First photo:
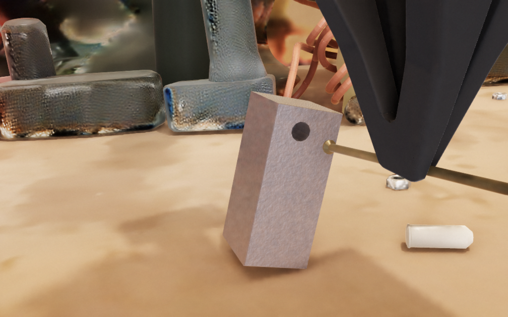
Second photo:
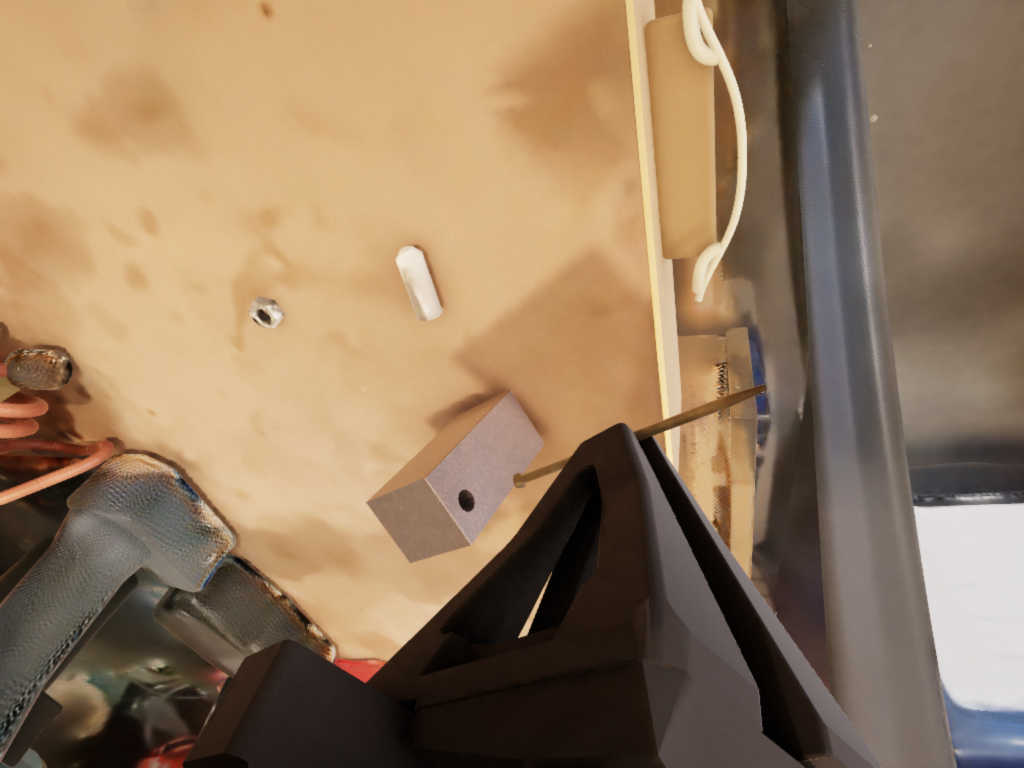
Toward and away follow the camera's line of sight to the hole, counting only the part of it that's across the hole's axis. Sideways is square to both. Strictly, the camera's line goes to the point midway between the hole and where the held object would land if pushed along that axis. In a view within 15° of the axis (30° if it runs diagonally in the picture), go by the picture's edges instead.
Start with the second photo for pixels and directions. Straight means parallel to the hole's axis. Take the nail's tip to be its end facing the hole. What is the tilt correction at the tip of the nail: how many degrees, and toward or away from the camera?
8° toward the camera
